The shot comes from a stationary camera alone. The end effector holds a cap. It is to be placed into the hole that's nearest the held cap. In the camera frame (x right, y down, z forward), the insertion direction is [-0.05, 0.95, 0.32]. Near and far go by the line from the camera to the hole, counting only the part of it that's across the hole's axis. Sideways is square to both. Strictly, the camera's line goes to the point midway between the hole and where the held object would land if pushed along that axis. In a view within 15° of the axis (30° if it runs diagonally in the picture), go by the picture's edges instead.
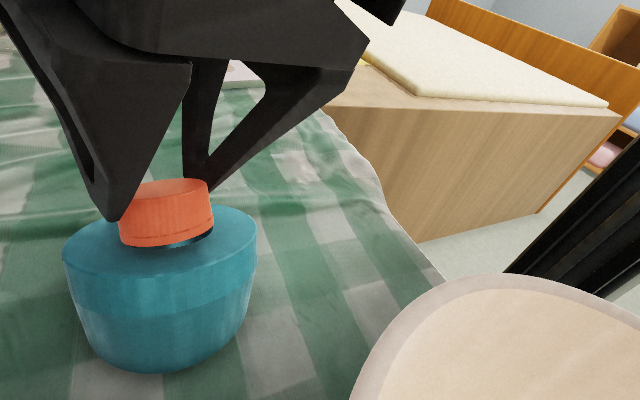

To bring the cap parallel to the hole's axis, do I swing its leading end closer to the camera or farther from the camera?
Farther

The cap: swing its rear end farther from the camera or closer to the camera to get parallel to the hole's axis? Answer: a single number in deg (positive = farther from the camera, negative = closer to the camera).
-4

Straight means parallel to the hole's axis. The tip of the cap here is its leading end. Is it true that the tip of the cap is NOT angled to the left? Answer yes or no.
yes

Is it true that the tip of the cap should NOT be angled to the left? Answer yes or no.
no

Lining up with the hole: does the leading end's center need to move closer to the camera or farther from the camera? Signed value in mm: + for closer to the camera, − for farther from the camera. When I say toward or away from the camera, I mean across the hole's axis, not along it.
-6

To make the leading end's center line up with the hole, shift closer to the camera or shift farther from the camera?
Farther
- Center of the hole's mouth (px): (169, 230)
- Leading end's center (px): (169, 228)
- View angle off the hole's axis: 67°
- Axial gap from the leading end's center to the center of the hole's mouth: 4 mm
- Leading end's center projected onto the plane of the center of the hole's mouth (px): (170, 236)
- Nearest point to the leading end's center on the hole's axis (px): (168, 222)
